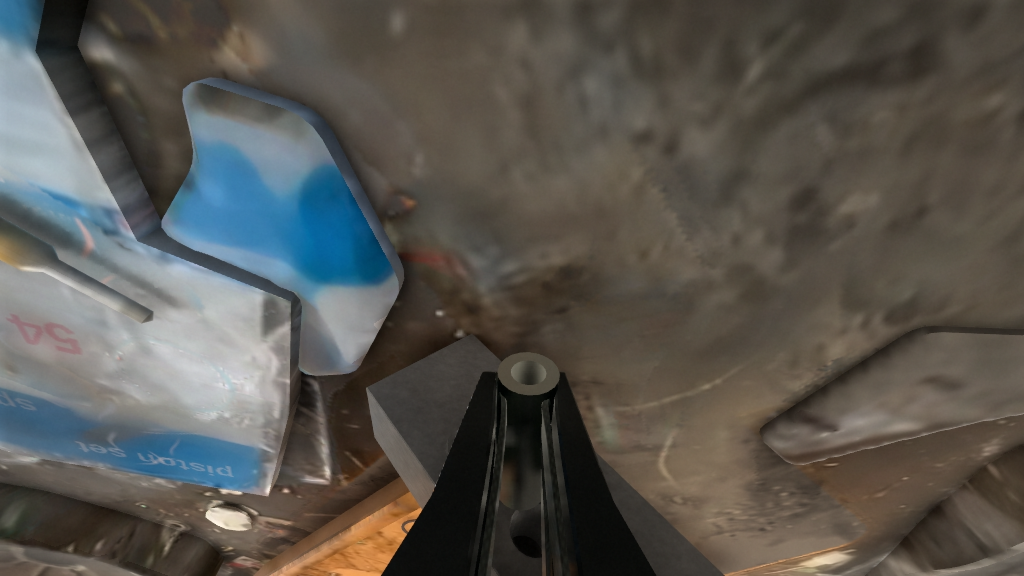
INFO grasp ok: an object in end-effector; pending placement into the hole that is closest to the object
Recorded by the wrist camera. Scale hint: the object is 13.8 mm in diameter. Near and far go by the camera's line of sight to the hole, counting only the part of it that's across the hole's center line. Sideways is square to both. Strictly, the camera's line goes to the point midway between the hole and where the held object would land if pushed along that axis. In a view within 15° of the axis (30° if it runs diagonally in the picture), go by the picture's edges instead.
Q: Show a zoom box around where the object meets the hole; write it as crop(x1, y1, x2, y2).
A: crop(380, 306, 650, 576)
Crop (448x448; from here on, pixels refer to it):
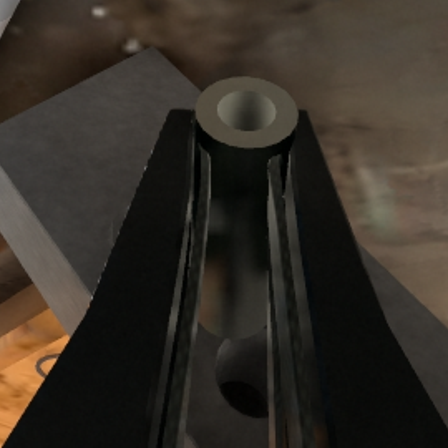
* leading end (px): [232, 298]
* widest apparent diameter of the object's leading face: 83 px
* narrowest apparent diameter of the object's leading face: 77 px
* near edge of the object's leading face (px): [218, 336]
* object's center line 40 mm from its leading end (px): [245, 121]
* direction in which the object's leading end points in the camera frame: [-0.03, 0.86, 0.51]
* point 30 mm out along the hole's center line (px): [287, 287]
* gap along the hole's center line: 14.4 mm
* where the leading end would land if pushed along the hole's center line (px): [222, 336]

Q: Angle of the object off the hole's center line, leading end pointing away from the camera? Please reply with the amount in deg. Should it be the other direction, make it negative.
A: -5

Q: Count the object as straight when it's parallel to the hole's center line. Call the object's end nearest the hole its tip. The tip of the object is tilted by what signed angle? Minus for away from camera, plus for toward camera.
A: +5°

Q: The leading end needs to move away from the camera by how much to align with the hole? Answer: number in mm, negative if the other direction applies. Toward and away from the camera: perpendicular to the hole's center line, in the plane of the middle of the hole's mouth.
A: -3.0

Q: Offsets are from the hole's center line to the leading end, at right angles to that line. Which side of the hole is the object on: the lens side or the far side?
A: the far side

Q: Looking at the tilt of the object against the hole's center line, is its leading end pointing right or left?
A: right

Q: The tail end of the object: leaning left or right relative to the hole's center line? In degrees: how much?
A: left, 7 deg
